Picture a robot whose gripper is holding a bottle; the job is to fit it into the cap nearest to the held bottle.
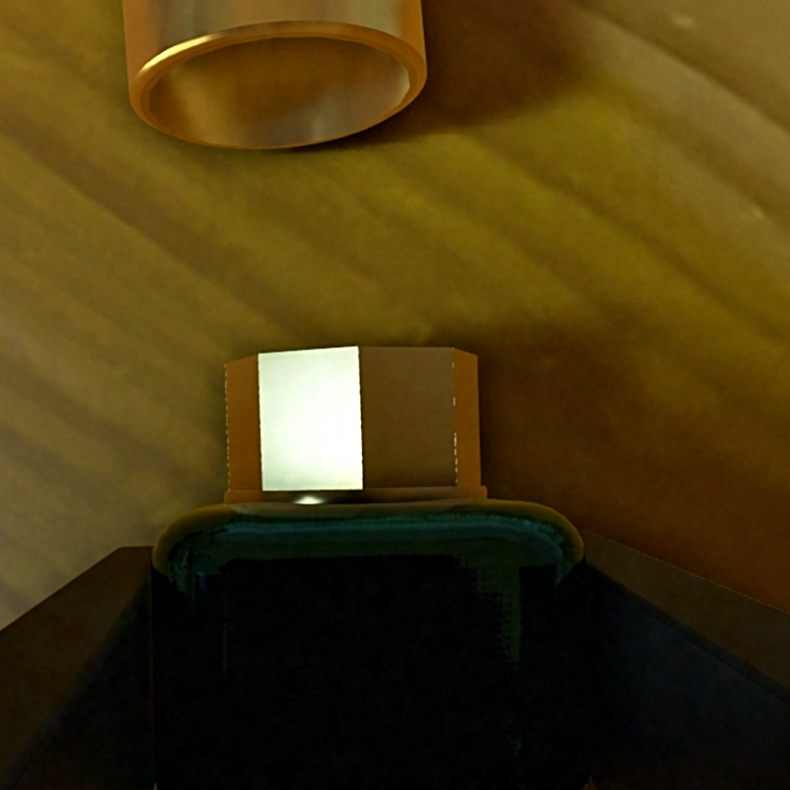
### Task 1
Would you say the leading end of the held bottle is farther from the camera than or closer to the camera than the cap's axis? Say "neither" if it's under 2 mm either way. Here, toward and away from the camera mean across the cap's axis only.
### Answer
neither
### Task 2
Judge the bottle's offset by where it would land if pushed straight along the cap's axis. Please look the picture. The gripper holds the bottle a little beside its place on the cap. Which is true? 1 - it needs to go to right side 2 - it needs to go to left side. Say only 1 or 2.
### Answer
2
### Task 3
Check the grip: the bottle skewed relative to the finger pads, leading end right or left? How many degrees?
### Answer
right, 1 degree
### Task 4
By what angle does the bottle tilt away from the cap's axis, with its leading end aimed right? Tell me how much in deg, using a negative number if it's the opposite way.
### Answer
4
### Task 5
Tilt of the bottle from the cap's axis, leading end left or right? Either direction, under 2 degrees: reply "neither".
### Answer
right
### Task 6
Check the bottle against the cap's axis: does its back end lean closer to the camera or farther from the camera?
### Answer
farther
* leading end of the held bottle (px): [350, 356]
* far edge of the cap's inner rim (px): [285, 145]
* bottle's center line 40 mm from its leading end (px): [359, 750]
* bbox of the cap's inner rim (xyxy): [148, 37, 408, 146]
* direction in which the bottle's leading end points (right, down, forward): [-0.02, -1.00, 0.01]
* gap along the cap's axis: 27 mm
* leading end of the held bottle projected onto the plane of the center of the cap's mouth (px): [328, 94]
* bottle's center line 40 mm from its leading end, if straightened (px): [385, 753]
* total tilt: 4 degrees
